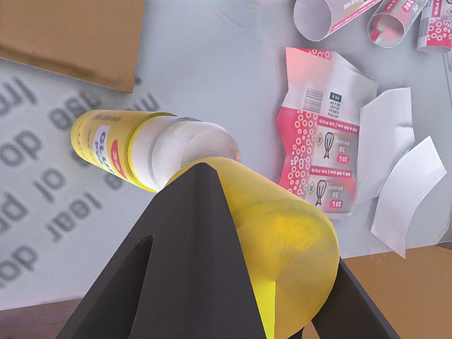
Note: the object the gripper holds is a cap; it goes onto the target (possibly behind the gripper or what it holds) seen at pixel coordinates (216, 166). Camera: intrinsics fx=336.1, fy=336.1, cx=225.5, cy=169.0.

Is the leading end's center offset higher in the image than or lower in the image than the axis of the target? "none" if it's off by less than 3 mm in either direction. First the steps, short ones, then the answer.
Leading end at [211, 211], target at [216, 166]
Gap along the axis ≈ 3.8 mm
Pushed straight on, it lands at [202, 207]
Its miss has a component of 43.4 px down in the image
Scale that way ≈ 4.19 px/mm
Offset = 43.4 / 4.19 = 10.4 mm
Answer: lower

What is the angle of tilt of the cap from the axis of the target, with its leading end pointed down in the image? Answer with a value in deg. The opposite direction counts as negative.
-10

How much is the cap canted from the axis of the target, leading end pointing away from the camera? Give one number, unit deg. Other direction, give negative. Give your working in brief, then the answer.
Leading end at [211, 211]
20 mm back along its center line: [249, 253]
If it were straight, that would be at [272, 238]
The difference has a component of 14.8 px towards the camera
At about 3.86 px/mm, that's 14.8 / 3.86 = 3.8 mm
Its back end leans asin(3.8 / 20) = 11° that way, so its leading end points away from the camera
Answer: 11
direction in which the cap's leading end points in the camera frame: [-0.37, -0.25, 0.89]
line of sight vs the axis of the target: 36°
